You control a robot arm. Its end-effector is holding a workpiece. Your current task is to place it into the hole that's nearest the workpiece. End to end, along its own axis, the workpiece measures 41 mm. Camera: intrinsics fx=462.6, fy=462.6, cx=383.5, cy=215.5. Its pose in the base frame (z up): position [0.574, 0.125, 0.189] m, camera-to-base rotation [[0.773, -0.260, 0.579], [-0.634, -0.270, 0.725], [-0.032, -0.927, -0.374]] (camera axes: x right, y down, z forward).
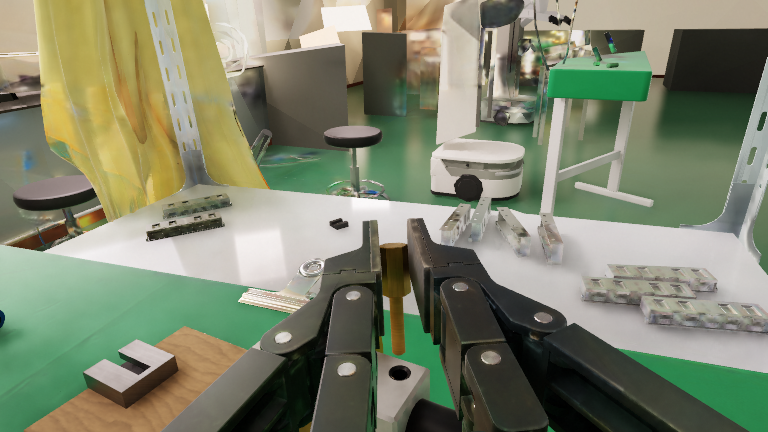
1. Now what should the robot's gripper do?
Tilt the workpiece's top 15° toward the camera, pivoting on its bottom. Shift the workpiece 9 mm toward the camera. Then push it straight in.

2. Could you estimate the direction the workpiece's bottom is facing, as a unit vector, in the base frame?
[-0.15, -0.22, -0.97]

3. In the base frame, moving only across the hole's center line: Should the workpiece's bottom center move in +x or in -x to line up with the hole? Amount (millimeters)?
-x, 6 mm

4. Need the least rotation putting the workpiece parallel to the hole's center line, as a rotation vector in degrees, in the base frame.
[12, -9, 0]

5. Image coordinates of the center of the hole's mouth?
(399, 372)

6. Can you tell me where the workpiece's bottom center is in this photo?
(398, 353)

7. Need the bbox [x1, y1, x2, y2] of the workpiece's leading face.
[392, 350, 405, 356]

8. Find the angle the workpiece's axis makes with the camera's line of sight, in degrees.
66°

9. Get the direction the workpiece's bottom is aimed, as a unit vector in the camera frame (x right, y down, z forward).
[0.05, 0.99, 0.12]

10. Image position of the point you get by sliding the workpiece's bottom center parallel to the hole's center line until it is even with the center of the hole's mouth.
(399, 355)
